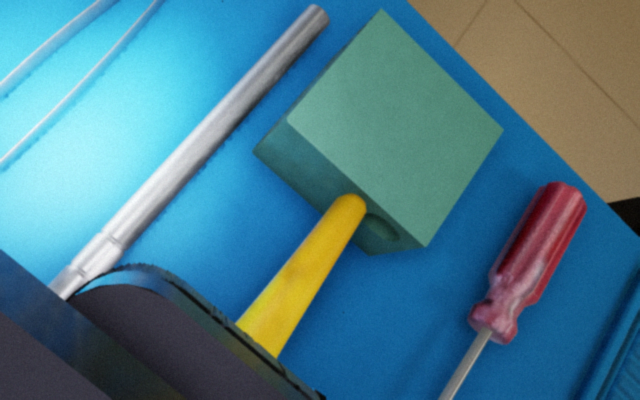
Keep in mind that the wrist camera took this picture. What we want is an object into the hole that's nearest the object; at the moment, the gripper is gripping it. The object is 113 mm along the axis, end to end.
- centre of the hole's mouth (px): [380, 227]
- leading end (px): [356, 200]
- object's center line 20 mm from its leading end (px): [306, 266]
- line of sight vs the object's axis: 66°
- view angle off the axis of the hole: 68°
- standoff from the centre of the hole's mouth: 1 mm
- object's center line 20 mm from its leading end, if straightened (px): [306, 267]
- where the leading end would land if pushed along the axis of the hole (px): [358, 196]
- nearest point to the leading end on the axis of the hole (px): [378, 230]
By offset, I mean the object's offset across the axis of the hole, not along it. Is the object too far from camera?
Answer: No
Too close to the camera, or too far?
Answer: Too close.
